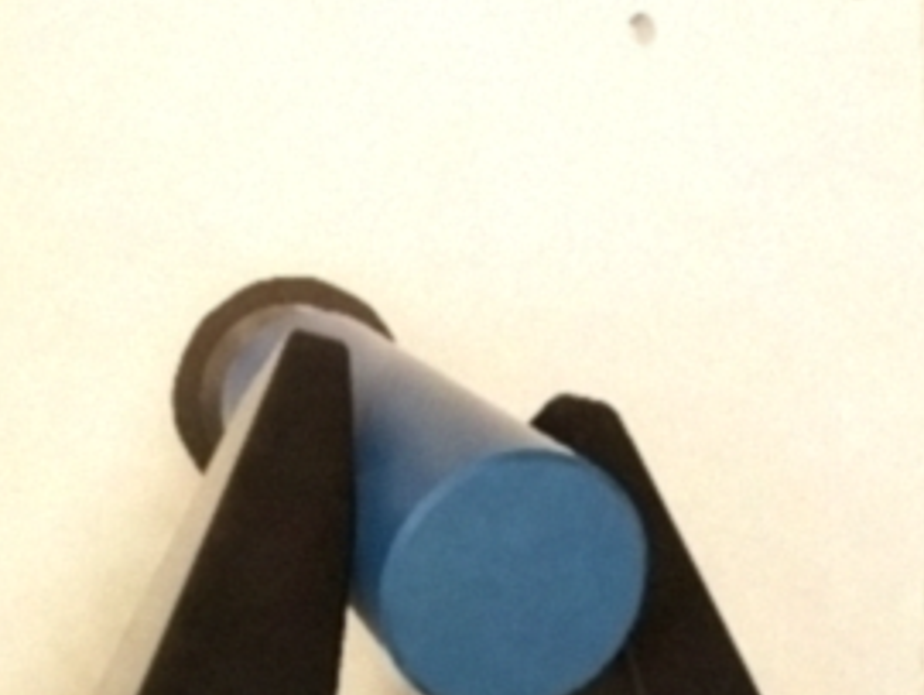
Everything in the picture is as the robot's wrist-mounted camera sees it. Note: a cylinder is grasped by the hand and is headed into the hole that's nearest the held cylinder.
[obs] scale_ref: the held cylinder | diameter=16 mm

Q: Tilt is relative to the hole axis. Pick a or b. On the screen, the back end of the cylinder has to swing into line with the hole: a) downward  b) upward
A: b

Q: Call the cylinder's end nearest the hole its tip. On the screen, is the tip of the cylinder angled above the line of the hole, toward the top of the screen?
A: Yes

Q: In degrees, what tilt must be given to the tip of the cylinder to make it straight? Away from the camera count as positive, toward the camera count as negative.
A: -3°

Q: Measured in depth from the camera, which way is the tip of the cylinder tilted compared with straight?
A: Away from the camera

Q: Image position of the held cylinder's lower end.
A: [312, 401]

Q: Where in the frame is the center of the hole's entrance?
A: [291, 397]

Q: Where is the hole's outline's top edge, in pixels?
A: [307, 304]

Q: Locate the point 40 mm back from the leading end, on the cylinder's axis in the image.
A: [467, 542]

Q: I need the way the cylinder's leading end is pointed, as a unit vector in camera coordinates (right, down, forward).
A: [-0.23, -0.01, 0.97]

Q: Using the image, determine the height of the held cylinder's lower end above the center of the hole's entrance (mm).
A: 6.5 mm

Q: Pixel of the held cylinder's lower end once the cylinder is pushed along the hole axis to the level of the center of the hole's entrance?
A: [288, 397]
